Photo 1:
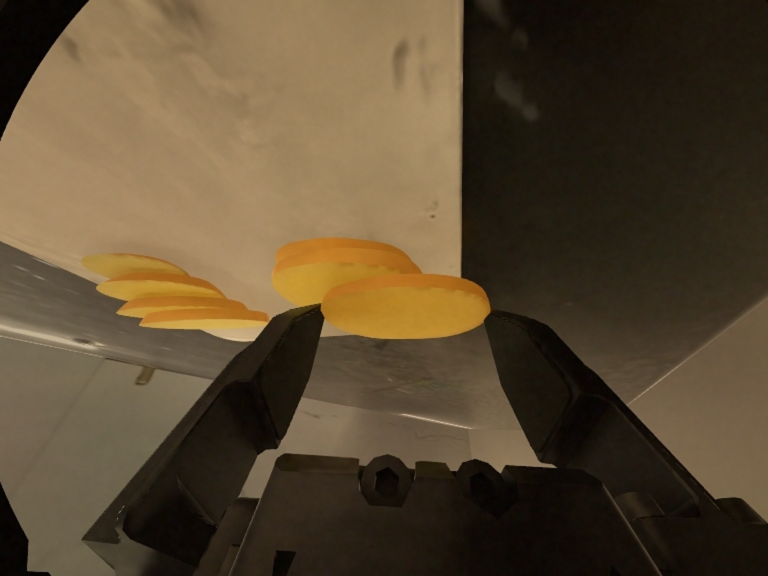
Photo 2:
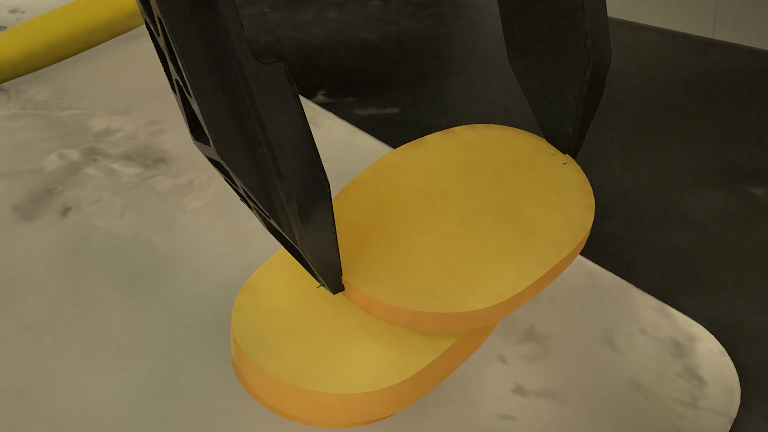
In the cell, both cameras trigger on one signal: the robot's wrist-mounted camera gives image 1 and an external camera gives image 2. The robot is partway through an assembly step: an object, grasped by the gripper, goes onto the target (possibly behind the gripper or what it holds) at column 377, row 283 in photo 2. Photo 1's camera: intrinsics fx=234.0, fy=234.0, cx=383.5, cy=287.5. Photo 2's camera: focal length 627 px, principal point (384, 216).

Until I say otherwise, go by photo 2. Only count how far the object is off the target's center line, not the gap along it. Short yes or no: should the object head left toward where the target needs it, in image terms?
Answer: Yes

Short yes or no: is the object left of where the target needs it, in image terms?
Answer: No

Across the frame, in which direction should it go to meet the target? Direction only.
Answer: left

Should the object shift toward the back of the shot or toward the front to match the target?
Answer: Toward the front

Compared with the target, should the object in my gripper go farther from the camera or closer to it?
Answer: It should go closer to the camera.

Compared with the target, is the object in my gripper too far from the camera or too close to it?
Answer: It's too far from the camera.
